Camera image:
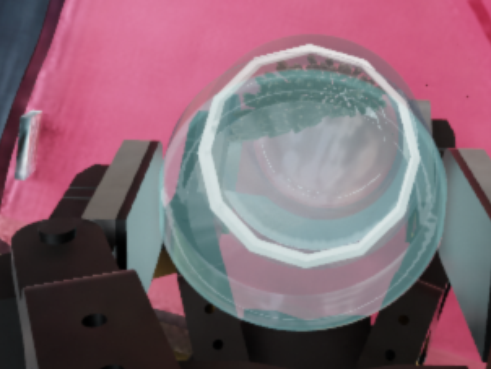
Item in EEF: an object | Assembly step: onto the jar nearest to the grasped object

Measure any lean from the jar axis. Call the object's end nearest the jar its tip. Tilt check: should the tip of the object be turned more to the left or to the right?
right

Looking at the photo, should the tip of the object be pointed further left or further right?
It should be pointed further right.

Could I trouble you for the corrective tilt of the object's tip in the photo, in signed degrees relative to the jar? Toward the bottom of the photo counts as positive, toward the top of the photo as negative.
+22°

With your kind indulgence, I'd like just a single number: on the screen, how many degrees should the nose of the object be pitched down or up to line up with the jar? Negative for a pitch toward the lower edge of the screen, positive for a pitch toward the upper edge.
-22°

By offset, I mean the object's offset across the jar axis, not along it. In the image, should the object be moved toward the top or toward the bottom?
Top

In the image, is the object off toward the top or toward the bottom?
Bottom
